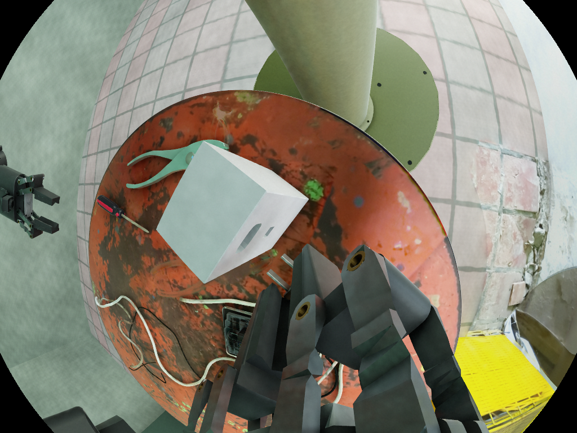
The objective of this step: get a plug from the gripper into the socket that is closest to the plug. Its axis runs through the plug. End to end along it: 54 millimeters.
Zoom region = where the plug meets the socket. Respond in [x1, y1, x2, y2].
[220, 190, 320, 290]
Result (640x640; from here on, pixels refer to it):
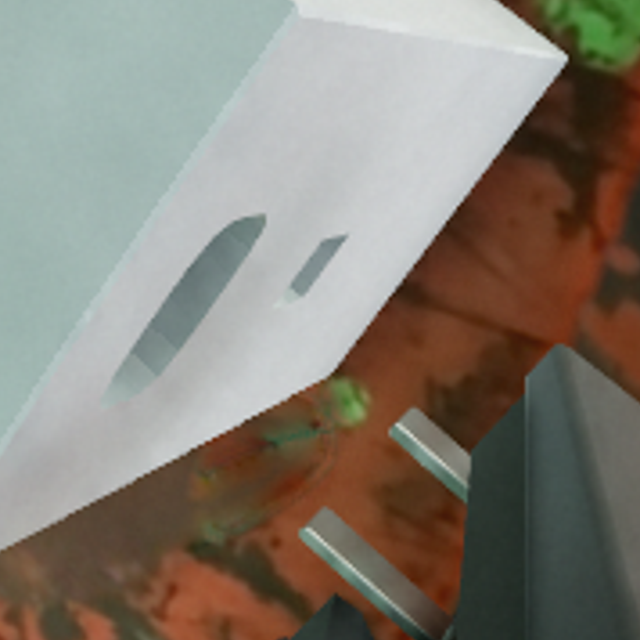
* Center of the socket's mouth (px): (183, 312)
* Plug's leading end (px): (354, 470)
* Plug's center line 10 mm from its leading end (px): (438, 544)
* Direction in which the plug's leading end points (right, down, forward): [-0.75, -0.65, 0.12]
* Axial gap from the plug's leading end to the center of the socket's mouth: 21.3 mm
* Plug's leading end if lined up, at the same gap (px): (358, 464)
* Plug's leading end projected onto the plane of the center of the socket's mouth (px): (180, 317)
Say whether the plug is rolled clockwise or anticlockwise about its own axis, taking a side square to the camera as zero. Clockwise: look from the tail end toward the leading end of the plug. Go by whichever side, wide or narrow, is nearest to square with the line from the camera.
Anticlockwise
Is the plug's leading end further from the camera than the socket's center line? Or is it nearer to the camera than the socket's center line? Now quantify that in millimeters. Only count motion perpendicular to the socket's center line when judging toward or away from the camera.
Further, 0.3 mm
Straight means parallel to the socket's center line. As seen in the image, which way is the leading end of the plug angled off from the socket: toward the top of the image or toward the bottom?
top
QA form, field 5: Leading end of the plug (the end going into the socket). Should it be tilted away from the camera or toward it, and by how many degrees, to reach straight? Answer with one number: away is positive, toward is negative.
4°
